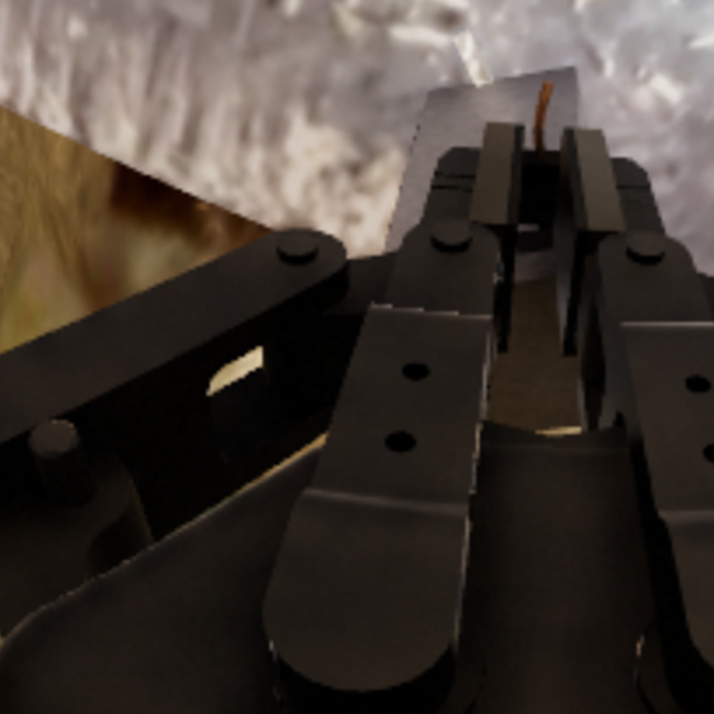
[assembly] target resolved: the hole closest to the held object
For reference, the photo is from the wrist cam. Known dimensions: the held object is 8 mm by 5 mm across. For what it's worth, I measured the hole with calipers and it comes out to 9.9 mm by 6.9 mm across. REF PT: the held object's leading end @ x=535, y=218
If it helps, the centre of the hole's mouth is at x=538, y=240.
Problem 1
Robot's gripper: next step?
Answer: Tilt the held object's back end 15° to the left and 5° further from the camera, pivoting on its leading end. Move the held object 3.0 mm nearer to the camera. Then slide it straight in.
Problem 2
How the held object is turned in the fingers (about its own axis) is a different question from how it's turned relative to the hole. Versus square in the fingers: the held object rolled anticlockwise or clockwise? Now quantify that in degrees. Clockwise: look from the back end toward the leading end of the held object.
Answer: Unclear from this view: probably between 8° clockwise and 24° anticlockwise. I'd look again from closer, or from another side.
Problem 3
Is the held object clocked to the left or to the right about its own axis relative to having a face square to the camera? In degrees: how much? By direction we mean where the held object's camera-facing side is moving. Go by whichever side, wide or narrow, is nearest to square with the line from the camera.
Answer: Hard to tell from this view: probably between 20° left and 12° right. A closer look or another angle would help.
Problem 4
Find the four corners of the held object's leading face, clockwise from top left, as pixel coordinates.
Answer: x=514, y=208, x=556, y=211, x=557, y=228, x=513, y=225
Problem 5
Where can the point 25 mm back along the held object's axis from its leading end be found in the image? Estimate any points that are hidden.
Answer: x=546, y=103
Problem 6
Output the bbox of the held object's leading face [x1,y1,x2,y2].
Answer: [513, 208, 557, 228]
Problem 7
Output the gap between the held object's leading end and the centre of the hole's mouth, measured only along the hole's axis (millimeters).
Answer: 2.9 mm
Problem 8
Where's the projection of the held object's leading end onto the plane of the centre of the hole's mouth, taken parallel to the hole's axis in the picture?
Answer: x=538, y=230
